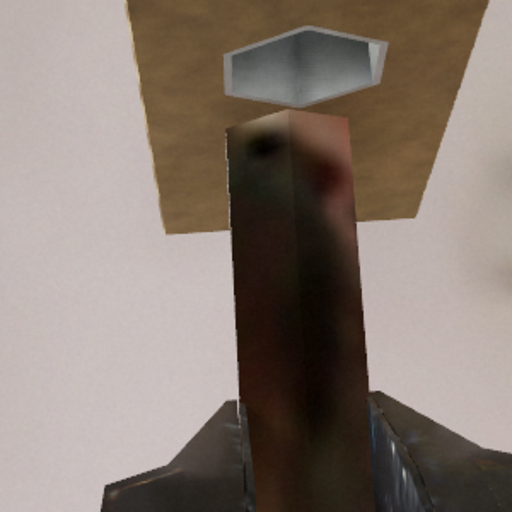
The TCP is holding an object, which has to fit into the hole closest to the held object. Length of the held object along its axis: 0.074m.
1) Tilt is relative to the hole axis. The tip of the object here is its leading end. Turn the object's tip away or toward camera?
away
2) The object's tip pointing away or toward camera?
toward
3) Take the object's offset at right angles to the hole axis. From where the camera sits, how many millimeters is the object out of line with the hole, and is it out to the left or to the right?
2.7 mm, to the left
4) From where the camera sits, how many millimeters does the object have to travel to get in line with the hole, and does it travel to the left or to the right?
2.7 mm, to the right
